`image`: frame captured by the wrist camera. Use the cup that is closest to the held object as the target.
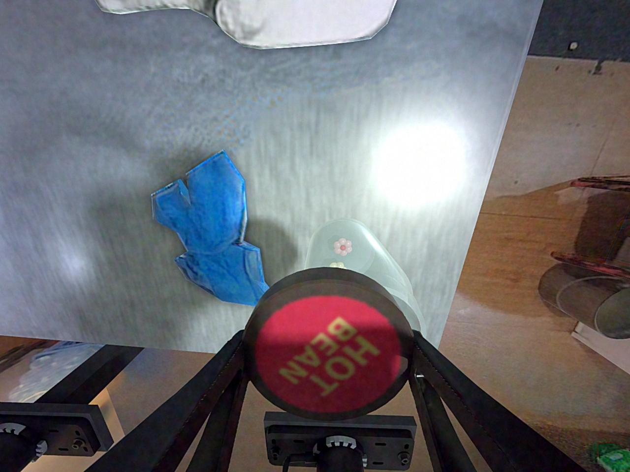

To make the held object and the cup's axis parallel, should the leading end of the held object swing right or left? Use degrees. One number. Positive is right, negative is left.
0.5
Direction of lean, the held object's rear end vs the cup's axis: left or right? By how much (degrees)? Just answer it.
Right, 0.5°
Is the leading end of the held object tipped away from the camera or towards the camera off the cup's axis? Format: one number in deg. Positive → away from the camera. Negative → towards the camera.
1.2
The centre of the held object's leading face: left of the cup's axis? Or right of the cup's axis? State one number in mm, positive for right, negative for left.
-17.3
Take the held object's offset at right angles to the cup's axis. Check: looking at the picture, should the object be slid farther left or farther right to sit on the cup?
Farther right
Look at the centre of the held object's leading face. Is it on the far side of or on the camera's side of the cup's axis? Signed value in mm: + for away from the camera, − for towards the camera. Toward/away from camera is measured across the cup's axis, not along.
-7.7
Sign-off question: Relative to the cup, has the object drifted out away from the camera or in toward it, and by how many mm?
In toward the camera, 7.7 mm
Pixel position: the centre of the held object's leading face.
(326, 338)
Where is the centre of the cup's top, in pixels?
(363, 338)
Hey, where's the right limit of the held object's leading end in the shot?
(405, 330)
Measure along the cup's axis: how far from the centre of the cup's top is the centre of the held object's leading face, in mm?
6.0 mm
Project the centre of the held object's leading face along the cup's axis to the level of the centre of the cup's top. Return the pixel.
(326, 329)
